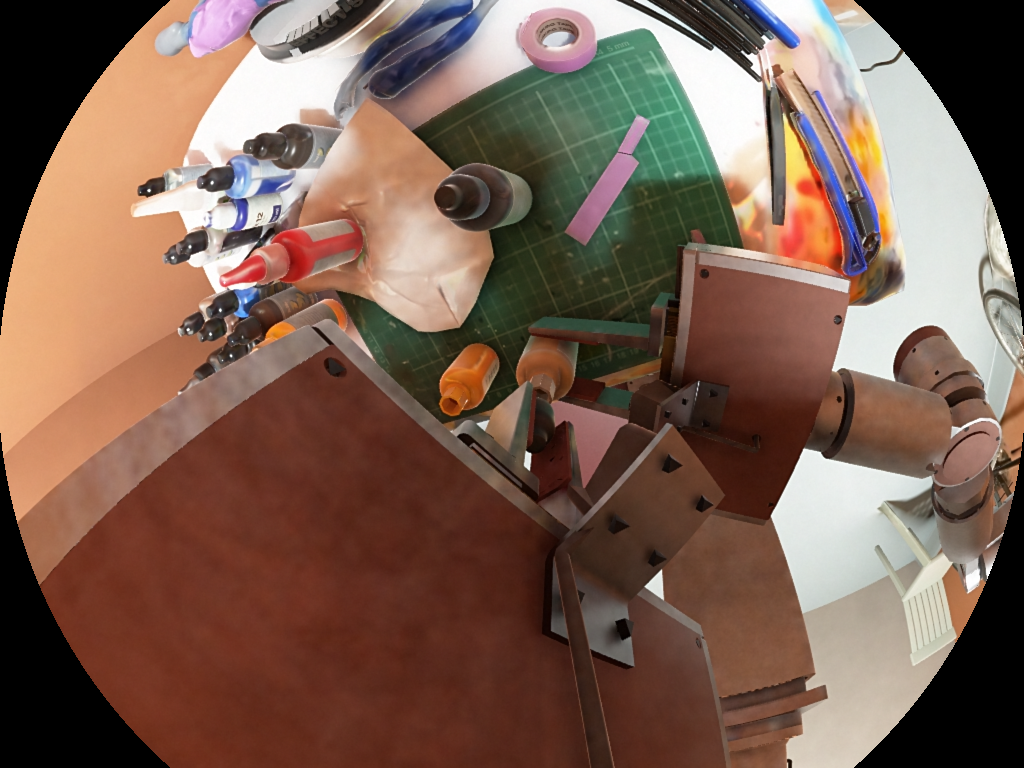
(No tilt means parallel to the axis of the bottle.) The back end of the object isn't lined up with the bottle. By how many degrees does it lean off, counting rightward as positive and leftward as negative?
+7°
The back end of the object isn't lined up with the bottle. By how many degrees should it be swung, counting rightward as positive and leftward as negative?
-7°
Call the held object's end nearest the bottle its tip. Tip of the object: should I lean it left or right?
Right.
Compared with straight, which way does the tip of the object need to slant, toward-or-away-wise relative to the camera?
Toward the camera
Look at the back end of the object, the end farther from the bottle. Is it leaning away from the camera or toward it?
Toward it
